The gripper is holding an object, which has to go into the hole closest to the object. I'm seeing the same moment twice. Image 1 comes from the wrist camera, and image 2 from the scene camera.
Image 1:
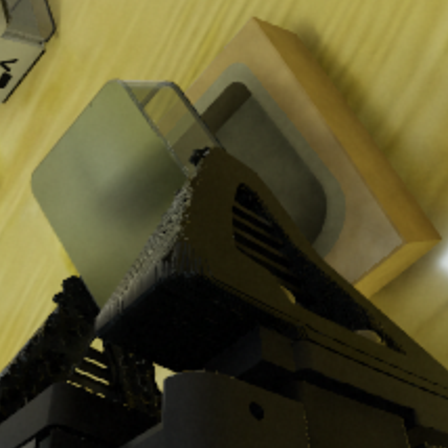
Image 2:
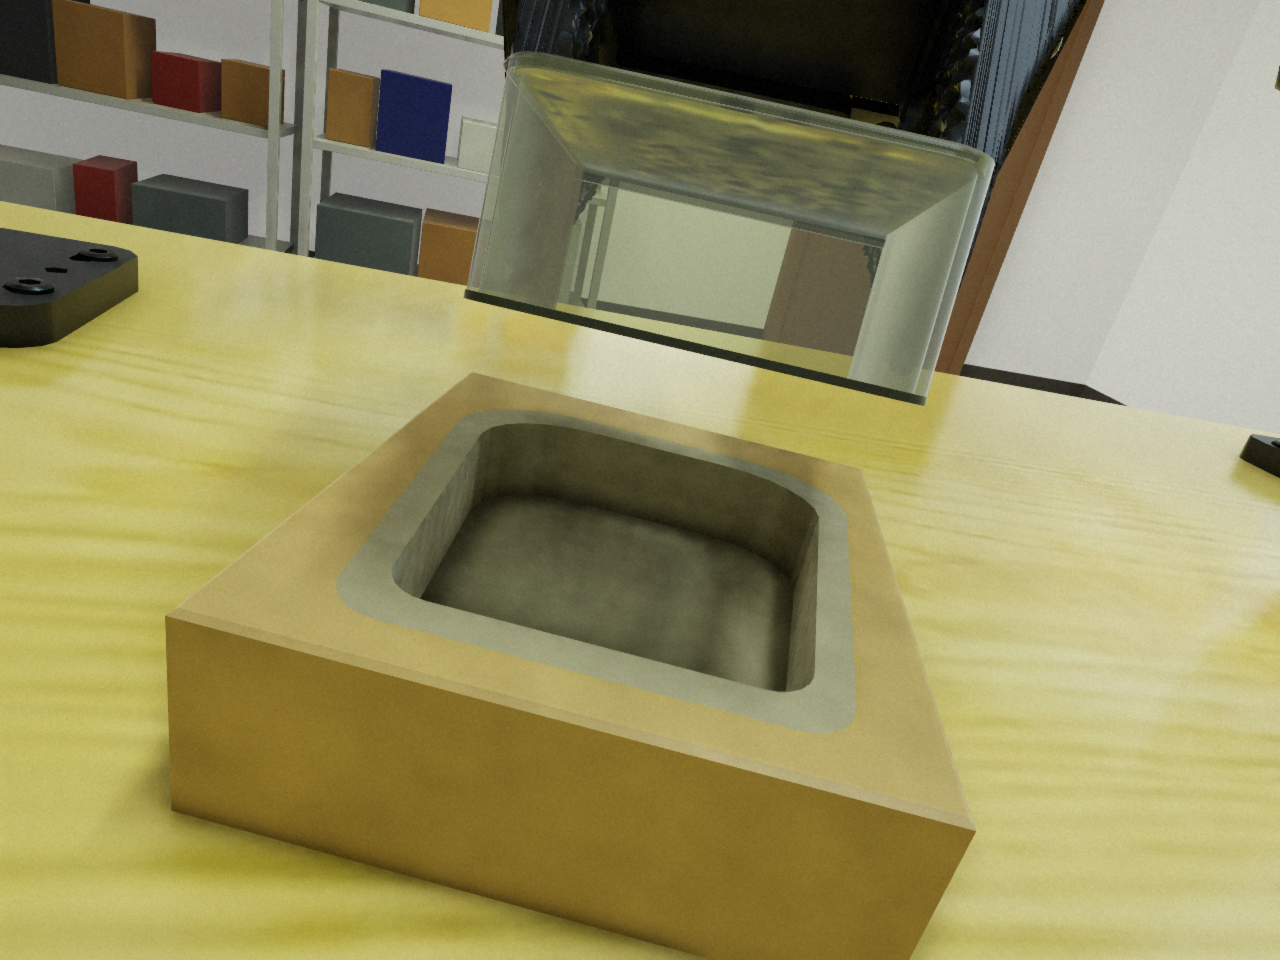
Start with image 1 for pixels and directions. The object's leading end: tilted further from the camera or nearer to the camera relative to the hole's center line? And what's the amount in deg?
9° further

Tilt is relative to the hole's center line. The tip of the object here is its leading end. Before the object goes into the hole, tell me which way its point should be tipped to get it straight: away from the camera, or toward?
Toward

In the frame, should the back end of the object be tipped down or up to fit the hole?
up

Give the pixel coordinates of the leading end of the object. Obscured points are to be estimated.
(174, 205)

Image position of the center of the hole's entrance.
(231, 195)

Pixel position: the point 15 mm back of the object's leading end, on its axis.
(141, 213)

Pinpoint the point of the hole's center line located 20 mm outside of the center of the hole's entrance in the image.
(188, 192)

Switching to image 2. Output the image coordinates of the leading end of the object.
(696, 350)

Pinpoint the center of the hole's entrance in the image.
(633, 523)

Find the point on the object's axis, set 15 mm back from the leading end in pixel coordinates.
(723, 234)

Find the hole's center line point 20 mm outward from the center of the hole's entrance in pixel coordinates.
(664, 390)

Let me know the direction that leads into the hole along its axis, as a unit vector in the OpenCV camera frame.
[-0.21, 0.89, 0.40]

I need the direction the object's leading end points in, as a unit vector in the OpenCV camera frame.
[-0.22, 0.96, 0.18]

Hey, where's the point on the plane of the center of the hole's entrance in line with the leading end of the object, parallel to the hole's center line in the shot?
(654, 518)

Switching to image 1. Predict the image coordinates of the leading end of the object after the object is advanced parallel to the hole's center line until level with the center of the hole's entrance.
(230, 208)
